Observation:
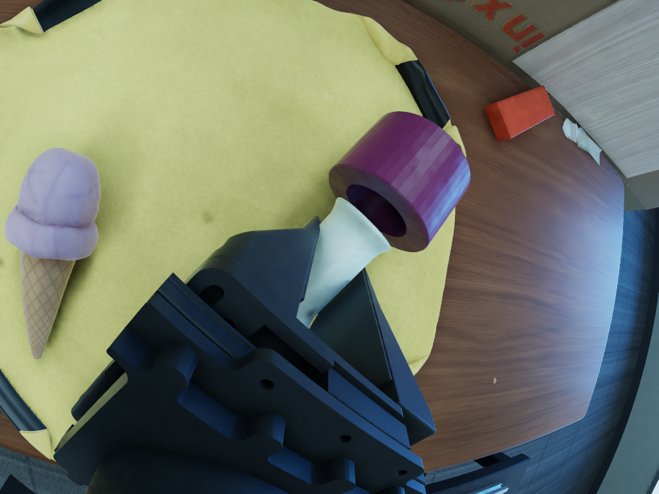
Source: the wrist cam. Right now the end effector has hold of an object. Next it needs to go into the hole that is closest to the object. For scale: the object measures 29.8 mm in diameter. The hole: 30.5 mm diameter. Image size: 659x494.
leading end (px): [365, 222]
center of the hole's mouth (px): [375, 211]
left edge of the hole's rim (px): [347, 188]
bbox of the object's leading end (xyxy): [339, 196, 391, 248]
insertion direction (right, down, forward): [0.63, -0.74, 0.24]
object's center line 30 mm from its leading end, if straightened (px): [317, 278]
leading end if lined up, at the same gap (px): [366, 222]
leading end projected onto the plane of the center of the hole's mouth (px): [374, 211]
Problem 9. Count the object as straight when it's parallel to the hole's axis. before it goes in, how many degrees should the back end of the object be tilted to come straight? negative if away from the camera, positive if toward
+14°
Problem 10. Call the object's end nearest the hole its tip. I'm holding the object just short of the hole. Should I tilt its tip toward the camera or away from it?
Away from the camera.
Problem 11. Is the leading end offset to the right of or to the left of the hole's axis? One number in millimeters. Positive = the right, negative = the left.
0
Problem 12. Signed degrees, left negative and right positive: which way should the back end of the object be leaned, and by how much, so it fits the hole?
+5°
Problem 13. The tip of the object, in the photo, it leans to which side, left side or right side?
right
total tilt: 15°
